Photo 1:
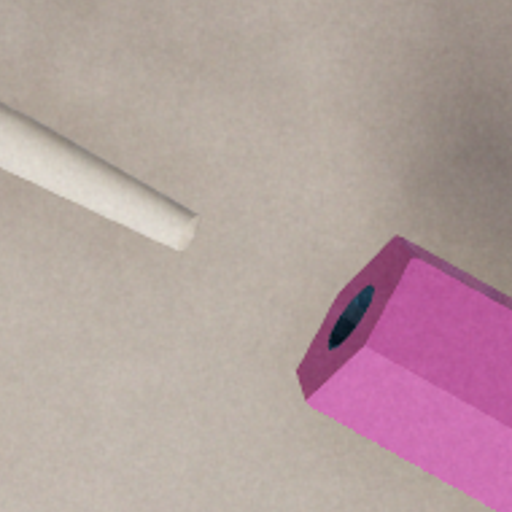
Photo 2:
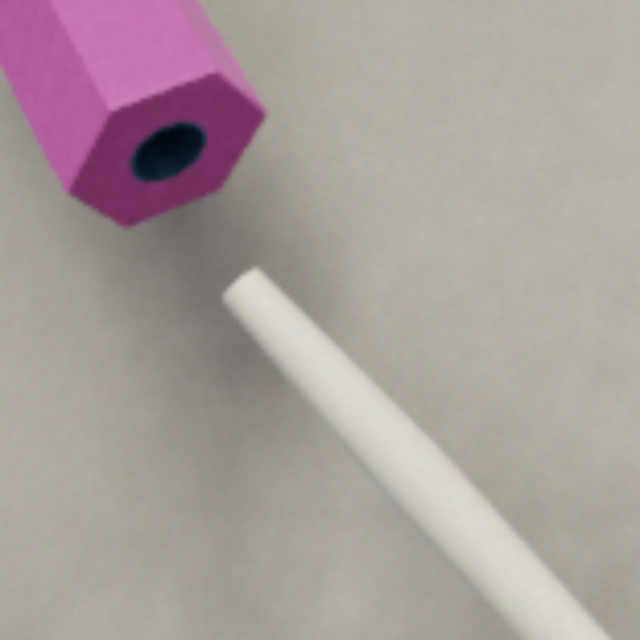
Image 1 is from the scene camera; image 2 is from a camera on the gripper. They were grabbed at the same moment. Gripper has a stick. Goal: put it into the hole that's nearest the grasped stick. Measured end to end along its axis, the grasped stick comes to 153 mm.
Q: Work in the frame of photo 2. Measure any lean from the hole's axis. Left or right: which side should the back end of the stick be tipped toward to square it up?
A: Left

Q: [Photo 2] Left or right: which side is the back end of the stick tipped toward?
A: Right

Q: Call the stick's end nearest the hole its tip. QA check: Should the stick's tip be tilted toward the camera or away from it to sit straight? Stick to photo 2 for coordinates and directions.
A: The tip should be tilted 23° away from the camera.

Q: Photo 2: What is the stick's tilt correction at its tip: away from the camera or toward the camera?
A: The tip needs 23° away from the camera.

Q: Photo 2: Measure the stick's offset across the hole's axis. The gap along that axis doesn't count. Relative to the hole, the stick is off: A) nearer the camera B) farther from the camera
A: A

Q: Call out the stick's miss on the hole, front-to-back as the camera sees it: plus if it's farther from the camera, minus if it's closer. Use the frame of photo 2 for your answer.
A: -1.6 mm
